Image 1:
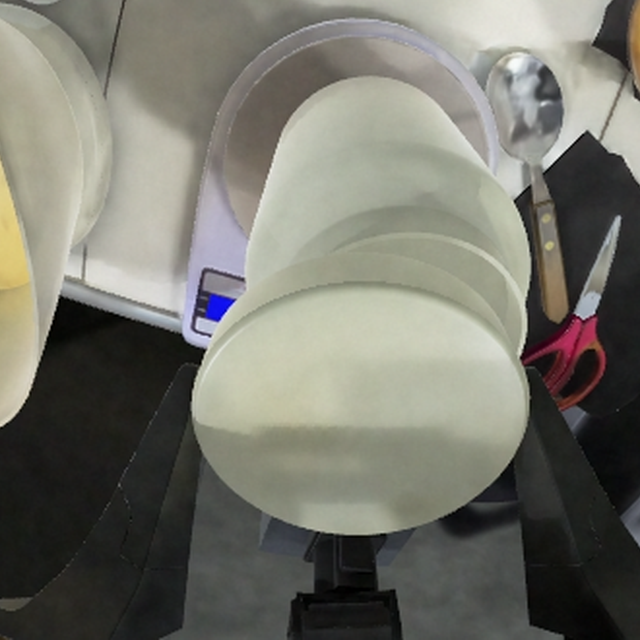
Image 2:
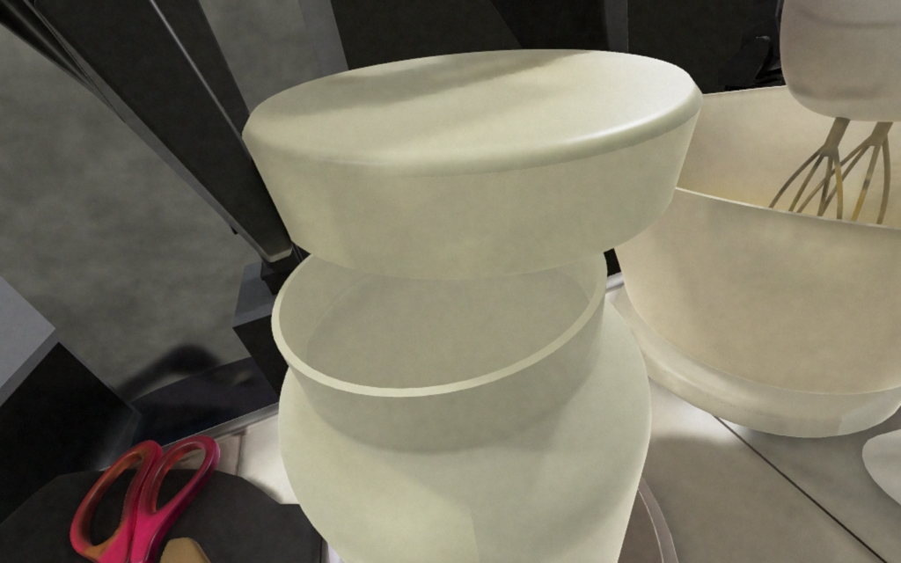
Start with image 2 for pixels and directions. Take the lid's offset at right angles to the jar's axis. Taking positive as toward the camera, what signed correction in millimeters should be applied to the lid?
+7.1 mm
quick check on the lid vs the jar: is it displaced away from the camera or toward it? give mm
away from the camera, 7.1 mm
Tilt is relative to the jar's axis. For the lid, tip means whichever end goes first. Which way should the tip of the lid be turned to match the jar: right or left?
Right
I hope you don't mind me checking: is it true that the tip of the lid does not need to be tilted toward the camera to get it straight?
No
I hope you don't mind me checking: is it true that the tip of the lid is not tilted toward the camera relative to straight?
Yes
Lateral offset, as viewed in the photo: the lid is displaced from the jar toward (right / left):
Right
